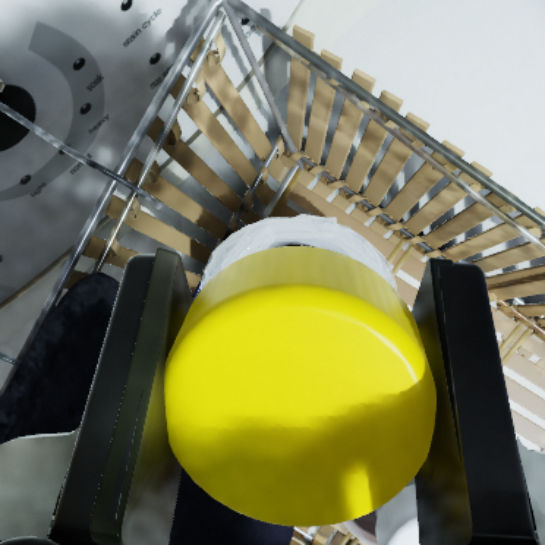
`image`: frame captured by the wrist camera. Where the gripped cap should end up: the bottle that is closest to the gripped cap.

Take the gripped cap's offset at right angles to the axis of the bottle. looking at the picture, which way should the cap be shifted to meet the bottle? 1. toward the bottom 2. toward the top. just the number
2

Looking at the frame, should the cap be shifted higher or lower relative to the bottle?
Higher

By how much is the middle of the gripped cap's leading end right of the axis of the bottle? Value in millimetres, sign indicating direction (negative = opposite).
0

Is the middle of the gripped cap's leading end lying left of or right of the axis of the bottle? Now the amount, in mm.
0 mm

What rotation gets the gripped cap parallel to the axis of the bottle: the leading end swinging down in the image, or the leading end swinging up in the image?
down
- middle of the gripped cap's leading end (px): (301, 365)
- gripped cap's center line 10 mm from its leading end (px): (299, 401)
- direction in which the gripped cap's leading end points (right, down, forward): [0.03, -0.51, 0.86]

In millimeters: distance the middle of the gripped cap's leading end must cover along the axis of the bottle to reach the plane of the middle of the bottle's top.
Hard to tell when looking along the axis: probably 5 to 16 mm. A look from the side would settle it.
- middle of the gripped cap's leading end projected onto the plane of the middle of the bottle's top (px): (303, 352)
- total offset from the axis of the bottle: 7 mm
